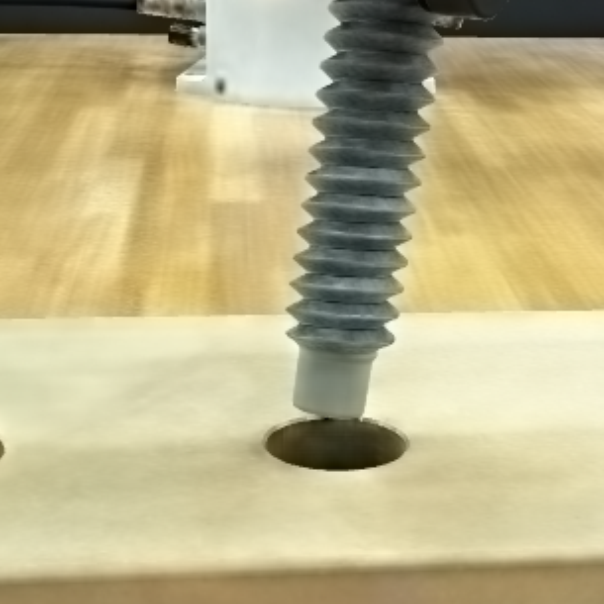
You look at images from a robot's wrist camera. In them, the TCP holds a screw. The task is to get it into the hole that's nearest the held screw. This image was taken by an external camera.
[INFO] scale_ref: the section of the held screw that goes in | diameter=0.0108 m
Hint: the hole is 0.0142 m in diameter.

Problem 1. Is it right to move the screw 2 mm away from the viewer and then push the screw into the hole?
No. Swing the screw's tail end 8° to the left and 11° toward the viewer, pivoting on its lower end. Then make that move, and guide it straight in.

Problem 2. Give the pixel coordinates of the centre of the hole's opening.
(335, 441)

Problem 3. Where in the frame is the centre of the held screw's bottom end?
(327, 412)

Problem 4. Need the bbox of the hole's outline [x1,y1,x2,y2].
[266, 416, 405, 469]

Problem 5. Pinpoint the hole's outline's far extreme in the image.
(336, 416)

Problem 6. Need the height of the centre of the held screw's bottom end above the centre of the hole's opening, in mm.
4 mm

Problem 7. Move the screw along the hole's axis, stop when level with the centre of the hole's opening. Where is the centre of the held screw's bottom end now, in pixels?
(327, 447)

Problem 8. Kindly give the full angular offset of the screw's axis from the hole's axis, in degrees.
14°
